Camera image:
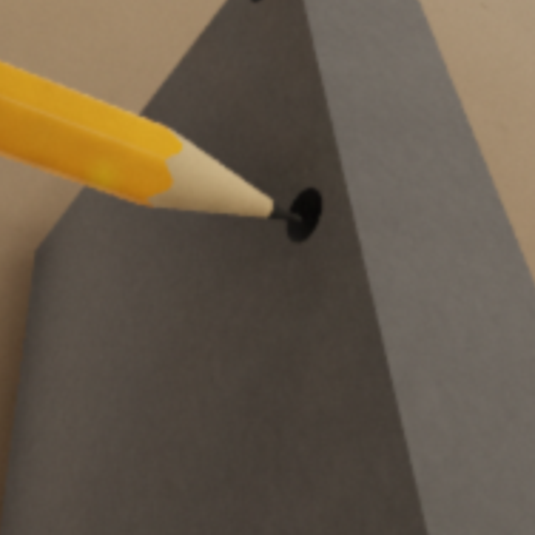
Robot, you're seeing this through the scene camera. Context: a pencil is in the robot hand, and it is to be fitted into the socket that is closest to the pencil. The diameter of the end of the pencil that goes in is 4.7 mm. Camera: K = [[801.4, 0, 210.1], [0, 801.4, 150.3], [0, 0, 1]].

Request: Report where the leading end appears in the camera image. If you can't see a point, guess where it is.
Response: (301, 221)
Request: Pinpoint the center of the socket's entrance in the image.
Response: (303, 215)
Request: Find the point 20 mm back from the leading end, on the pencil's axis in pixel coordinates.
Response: (113, 151)
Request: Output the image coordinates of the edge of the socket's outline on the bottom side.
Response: (293, 242)
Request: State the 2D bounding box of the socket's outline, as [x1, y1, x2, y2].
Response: [286, 187, 322, 243]
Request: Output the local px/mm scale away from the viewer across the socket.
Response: 5.3
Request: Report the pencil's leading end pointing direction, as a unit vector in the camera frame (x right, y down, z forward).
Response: [0.85, 0.34, 0.40]
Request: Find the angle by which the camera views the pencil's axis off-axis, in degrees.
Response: 59 degrees
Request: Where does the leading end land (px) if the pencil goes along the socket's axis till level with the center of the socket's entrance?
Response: (323, 229)
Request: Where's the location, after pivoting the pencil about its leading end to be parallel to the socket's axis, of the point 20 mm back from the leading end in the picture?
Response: (116, 148)
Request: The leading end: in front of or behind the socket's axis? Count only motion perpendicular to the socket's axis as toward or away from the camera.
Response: in front
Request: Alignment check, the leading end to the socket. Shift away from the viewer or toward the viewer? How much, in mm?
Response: away, 4.2 mm
